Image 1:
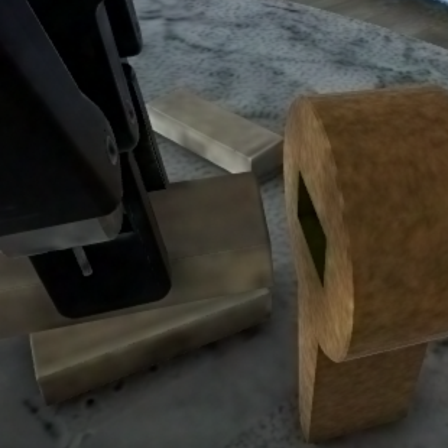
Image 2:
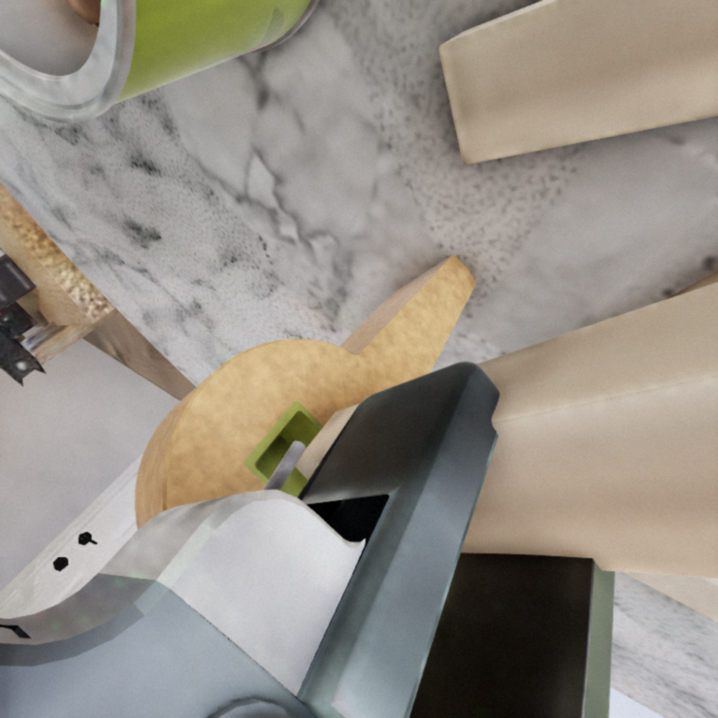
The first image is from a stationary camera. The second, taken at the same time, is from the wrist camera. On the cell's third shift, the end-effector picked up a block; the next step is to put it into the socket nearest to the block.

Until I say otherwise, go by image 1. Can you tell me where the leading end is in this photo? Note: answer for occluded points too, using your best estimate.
(265, 225)
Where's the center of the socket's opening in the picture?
(310, 226)
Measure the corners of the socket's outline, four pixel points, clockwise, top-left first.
(298, 168), (326, 239), (323, 289), (297, 216)
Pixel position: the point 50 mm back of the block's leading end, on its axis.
(32, 265)
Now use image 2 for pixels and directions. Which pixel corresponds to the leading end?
(355, 482)
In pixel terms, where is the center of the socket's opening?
(320, 476)
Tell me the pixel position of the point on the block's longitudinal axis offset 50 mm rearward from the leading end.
(624, 447)
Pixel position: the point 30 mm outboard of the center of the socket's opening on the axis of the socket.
(410, 464)
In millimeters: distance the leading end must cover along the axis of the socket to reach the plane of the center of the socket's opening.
10.3 mm
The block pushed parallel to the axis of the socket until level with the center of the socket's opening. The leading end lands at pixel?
(329, 484)
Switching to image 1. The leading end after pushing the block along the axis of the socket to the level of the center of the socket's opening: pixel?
(307, 219)
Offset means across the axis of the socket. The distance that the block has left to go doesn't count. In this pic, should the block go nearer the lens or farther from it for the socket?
Nearer
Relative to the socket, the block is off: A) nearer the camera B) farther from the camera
B
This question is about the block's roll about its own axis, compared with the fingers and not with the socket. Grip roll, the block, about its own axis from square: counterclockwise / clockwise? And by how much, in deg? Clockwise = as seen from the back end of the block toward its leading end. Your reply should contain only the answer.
Clockwise, 2.3°
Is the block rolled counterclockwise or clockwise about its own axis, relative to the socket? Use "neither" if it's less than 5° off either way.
neither
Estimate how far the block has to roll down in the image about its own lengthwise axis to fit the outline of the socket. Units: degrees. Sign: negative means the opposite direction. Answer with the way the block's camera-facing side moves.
-2.8
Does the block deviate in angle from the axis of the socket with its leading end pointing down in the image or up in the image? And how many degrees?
Up, 0.8°
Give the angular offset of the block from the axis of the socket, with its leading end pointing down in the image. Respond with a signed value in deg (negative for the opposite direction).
-0.8
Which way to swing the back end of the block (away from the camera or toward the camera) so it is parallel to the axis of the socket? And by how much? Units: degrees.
Toward, 4.7°
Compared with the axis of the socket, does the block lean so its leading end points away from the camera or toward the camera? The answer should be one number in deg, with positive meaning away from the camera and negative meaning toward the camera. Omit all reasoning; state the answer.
-4.7
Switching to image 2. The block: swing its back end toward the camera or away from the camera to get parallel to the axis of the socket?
Toward
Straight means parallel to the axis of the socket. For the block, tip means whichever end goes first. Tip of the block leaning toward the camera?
Yes
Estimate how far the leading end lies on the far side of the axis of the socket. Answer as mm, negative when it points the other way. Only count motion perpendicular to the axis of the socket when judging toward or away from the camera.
2.0
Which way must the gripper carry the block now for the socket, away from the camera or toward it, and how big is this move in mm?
Toward the camera, 2.0 mm.
